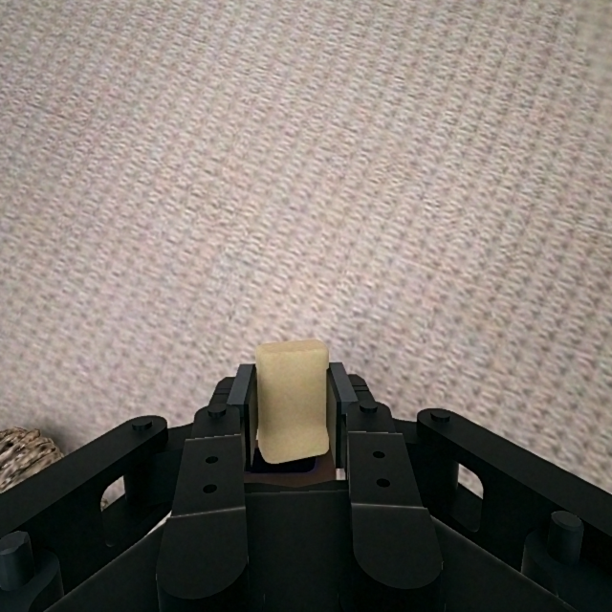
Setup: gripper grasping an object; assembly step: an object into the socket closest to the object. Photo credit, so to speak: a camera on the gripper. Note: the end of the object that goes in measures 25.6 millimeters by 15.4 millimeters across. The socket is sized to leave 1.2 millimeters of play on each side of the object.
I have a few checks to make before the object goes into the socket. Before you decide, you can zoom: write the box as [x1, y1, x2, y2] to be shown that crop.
[180, 300, 420, 540]
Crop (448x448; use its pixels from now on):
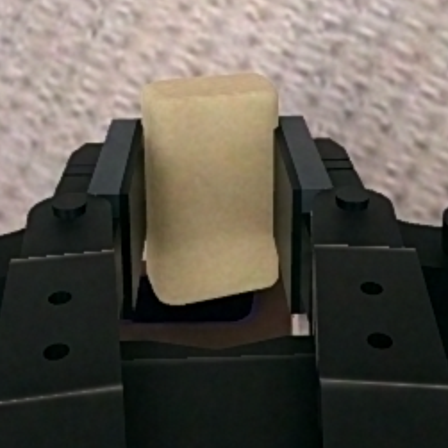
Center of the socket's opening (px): [187, 297]
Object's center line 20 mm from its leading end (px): [211, 189]
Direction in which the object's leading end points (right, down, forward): [0.00, 0.98, 0.22]
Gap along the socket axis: 6.2 mm
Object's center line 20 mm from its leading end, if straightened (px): [205, 188]
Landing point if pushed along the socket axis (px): [214, 307]
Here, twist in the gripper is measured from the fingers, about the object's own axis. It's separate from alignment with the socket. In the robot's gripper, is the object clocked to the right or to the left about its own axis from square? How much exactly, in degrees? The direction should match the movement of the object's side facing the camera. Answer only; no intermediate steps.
15° right
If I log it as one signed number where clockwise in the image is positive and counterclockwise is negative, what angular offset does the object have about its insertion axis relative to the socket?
-23°
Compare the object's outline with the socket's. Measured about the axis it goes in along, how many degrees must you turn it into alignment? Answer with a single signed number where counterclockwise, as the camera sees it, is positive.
-23 degrees
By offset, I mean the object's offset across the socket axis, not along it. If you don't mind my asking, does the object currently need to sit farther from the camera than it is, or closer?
farther
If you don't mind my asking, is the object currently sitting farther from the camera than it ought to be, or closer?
closer
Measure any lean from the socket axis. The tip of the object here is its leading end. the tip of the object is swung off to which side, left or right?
left
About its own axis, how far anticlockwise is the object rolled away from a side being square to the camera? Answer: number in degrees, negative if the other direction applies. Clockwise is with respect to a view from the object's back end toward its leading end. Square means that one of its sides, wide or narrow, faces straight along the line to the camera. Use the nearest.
16
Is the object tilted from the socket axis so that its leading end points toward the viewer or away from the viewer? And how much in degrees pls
1° away
